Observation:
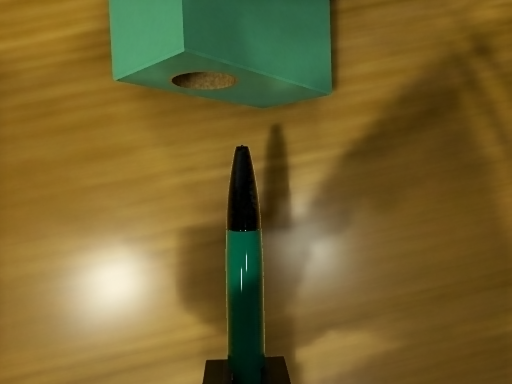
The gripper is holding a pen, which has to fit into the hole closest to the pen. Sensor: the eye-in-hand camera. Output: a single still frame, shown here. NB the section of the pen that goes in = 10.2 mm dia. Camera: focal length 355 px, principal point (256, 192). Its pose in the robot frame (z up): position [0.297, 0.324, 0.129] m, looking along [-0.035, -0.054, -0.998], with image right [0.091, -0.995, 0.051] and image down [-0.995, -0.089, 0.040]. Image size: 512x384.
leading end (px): (242, 145)
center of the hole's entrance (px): (204, 81)
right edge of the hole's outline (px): (235, 81)
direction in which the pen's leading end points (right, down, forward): [-0.02, -1.00, -0.05]
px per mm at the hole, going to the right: 4.0
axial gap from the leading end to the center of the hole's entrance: 0.016 m
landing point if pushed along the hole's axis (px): (239, 85)

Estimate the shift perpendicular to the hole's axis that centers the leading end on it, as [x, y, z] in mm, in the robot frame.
[-1.1, 9.0, 4.3]

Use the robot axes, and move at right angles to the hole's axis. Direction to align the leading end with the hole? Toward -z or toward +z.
+z

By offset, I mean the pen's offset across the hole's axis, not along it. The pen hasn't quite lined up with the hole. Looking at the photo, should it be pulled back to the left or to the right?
It should be pulled back to the left.

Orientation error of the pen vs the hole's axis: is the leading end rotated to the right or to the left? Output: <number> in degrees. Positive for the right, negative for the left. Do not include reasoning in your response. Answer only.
1

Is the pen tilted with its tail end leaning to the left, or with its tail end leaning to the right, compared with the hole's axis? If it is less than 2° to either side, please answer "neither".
neither

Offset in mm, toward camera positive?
-4 mm

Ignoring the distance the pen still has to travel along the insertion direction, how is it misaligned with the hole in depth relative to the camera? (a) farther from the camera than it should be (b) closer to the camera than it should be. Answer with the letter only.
a
